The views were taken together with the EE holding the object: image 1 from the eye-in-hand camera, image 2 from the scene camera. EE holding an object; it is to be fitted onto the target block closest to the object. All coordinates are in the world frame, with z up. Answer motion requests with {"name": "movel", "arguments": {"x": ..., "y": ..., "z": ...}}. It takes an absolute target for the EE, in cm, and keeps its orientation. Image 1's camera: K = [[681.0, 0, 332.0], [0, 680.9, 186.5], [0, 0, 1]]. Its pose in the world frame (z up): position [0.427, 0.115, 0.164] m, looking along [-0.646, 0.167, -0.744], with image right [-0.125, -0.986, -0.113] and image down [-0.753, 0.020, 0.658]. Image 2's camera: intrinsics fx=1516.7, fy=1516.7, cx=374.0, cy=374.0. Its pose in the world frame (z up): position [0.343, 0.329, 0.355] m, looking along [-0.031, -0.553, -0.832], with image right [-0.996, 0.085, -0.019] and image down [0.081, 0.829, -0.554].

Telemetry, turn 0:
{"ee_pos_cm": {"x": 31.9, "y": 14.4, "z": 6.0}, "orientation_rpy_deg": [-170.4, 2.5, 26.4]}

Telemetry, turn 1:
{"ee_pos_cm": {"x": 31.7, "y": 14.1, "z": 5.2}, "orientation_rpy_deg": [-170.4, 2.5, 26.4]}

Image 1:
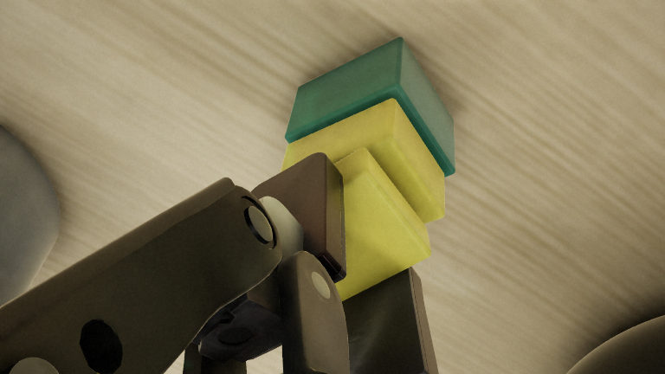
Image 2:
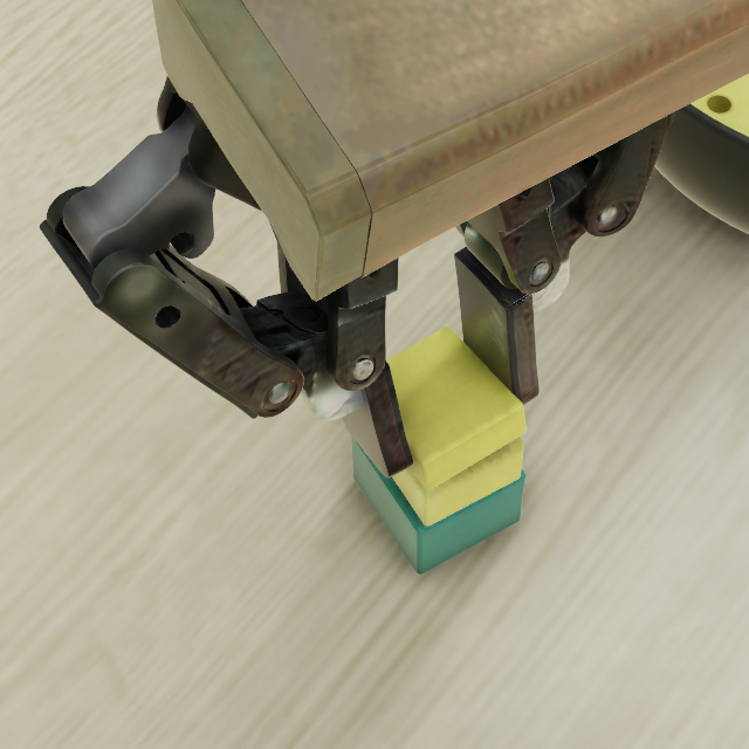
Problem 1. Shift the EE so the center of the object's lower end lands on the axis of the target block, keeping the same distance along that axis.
{"name": "movel", "arguments": {"x": 31.6, "y": 13.7, "z": 5.2}}
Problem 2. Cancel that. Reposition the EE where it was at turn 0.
{"name": "movel", "arguments": {"x": 31.9, "y": 14.4, "z": 6.0}}
